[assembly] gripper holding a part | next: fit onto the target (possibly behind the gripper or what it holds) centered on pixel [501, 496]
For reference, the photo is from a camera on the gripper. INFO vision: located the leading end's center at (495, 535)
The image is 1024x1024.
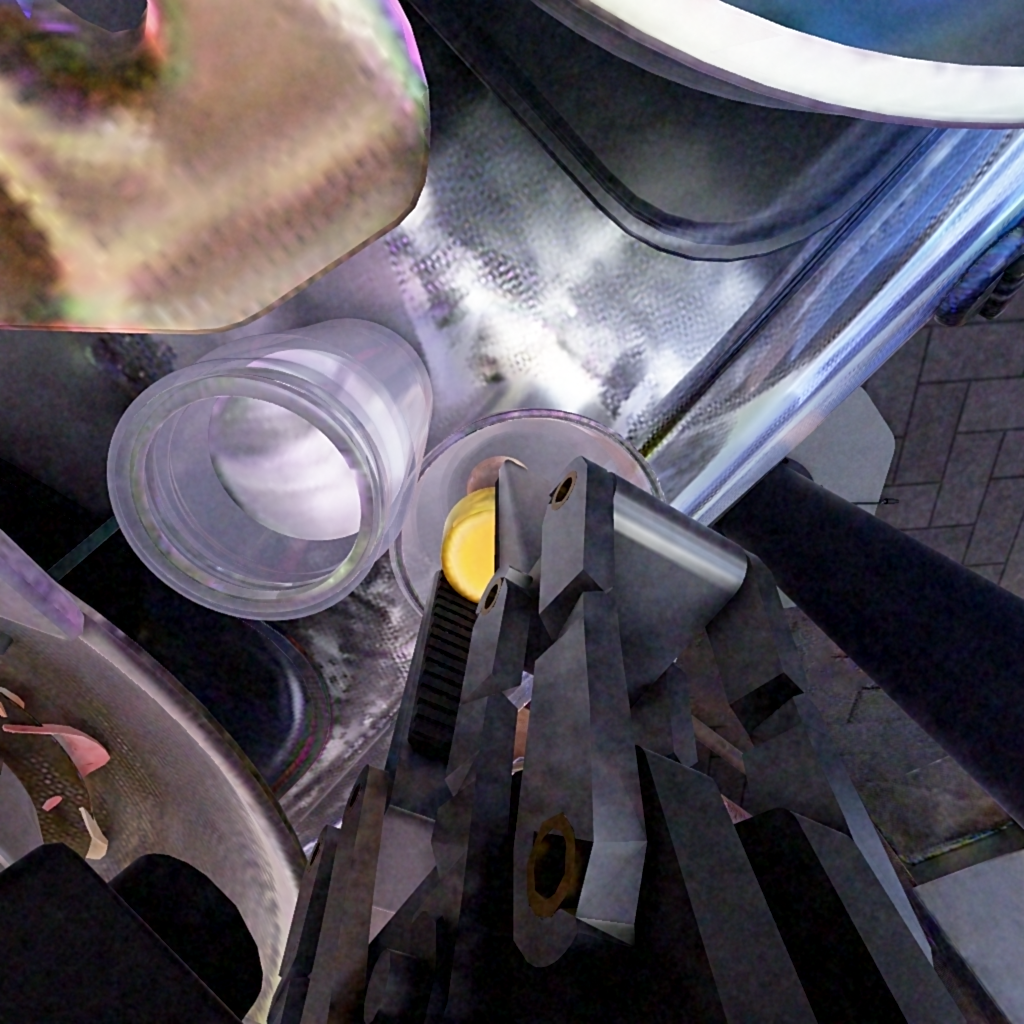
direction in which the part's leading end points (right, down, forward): [-0.08, -0.44, 0.90]
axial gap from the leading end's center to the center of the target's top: 31.7 mm
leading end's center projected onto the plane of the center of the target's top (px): (493, 497)
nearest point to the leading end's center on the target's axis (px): (505, 534)

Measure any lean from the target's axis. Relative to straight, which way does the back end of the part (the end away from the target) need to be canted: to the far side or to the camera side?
Camera side

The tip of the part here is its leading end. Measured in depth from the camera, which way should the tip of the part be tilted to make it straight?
Away from the camera

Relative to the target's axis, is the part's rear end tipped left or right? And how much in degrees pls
right, 1°

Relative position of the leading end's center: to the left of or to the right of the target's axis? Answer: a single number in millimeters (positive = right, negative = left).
-2.9

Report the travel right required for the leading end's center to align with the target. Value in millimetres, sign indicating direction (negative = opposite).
2.9
